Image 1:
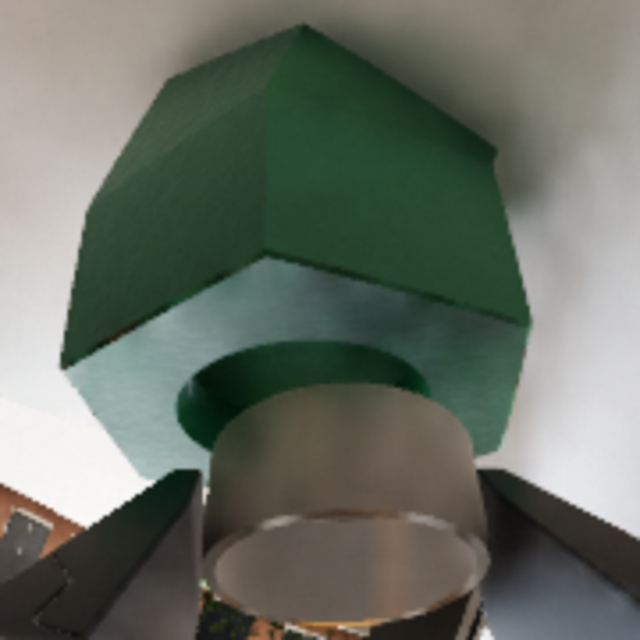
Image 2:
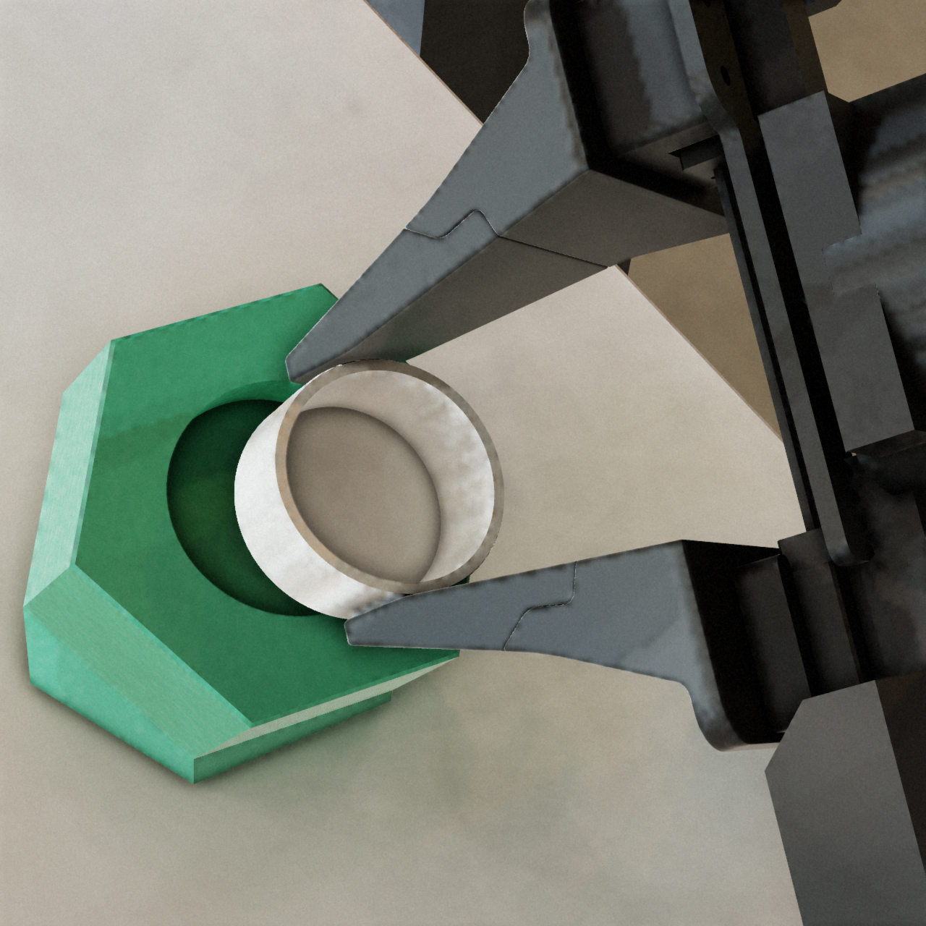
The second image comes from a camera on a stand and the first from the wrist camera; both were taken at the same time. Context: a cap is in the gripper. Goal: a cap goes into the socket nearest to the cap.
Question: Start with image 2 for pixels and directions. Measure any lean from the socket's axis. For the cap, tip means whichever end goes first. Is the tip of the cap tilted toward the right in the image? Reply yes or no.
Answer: no
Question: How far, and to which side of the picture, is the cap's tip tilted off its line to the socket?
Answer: 6° to the left
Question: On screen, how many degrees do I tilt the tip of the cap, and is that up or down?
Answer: 3°, up
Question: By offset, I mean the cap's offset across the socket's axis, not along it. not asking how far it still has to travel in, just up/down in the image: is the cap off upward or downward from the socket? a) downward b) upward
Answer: a
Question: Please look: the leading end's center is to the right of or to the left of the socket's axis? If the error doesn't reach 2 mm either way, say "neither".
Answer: right
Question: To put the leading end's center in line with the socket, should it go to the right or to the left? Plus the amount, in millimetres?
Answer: left, 6 mm
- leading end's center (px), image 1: (342, 455)
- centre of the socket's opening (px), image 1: (304, 414)
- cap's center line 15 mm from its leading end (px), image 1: (345, 548)
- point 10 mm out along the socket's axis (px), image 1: (306, 472)
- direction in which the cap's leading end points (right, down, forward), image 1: [0.00, -0.84, 0.54]
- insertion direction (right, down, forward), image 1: [-0.03, -0.89, 0.45]
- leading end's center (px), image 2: (339, 511)
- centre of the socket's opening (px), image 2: (287, 498)
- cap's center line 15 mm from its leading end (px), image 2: (380, 484)
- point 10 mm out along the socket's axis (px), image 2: (307, 484)
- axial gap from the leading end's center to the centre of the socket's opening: 9 mm
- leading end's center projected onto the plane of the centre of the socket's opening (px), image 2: (320, 524)
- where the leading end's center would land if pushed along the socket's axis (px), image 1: (338, 399)
